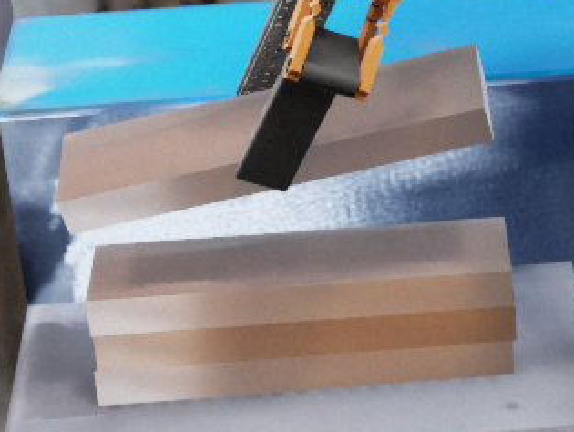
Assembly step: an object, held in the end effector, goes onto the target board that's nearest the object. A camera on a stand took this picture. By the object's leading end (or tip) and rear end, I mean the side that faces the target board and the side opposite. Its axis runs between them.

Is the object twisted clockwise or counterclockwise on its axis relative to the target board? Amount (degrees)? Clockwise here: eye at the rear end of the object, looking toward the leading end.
0°

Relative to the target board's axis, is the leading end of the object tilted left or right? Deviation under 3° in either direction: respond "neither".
right

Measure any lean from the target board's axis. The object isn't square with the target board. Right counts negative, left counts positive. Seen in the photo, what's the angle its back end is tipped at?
11°

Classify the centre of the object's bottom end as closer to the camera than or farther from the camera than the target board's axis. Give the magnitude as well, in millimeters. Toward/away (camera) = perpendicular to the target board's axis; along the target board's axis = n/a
closer, 2.2 mm

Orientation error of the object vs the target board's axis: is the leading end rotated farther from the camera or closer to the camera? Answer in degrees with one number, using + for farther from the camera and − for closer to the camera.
9
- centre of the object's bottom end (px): x=281, y=153
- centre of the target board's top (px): x=301, y=257
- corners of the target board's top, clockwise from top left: x=94, y=244, x=505, y=216, x=512, y=270, x=84, y=301
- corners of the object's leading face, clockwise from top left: x=76, y=166, x=484, y=75, x=493, y=140, x=70, y=235
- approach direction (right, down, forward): [0.02, 0.90, 0.44]
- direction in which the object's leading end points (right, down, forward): [0.17, 0.79, 0.59]
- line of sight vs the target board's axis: 59°
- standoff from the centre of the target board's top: 51.5 mm
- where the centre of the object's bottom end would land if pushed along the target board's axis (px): x=290, y=261
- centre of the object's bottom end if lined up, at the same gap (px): x=291, y=150
